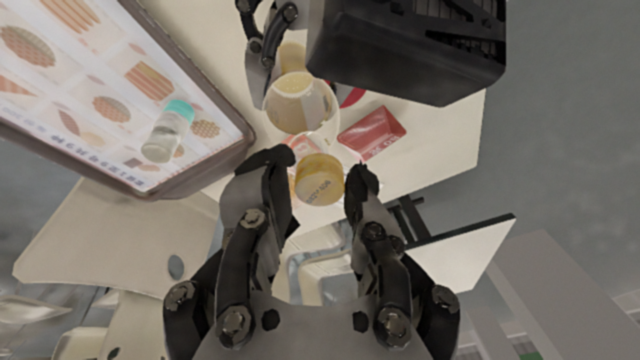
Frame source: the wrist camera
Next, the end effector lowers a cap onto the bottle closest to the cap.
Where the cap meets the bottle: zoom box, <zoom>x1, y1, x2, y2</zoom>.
<zoom>260, 120, 360, 220</zoom>
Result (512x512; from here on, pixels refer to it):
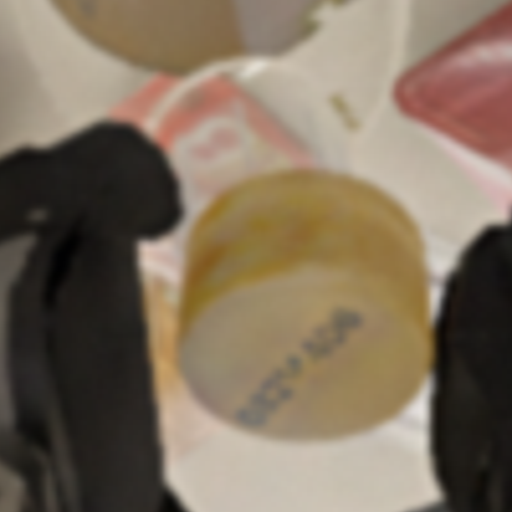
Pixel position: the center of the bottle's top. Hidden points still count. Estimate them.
[270, 236]
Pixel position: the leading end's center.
[305, 262]
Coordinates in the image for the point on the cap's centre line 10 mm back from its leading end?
[304, 322]
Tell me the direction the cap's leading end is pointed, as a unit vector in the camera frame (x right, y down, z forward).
[0.00, -0.71, 0.71]
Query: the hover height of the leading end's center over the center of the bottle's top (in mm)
5
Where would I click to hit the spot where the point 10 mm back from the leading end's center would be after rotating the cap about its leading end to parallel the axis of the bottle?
[319, 322]
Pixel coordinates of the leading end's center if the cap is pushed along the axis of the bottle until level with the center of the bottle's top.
[299, 237]
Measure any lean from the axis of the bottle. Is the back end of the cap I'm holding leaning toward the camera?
Yes.
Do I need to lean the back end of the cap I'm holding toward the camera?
No.
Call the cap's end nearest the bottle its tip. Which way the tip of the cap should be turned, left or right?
It should be turned to the left.
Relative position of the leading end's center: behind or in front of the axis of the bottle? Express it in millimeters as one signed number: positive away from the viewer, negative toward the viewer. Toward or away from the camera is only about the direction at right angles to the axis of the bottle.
+1
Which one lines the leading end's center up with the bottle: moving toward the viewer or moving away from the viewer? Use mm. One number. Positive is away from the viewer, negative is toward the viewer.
-1
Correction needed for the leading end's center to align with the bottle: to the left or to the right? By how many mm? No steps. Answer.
3 mm left
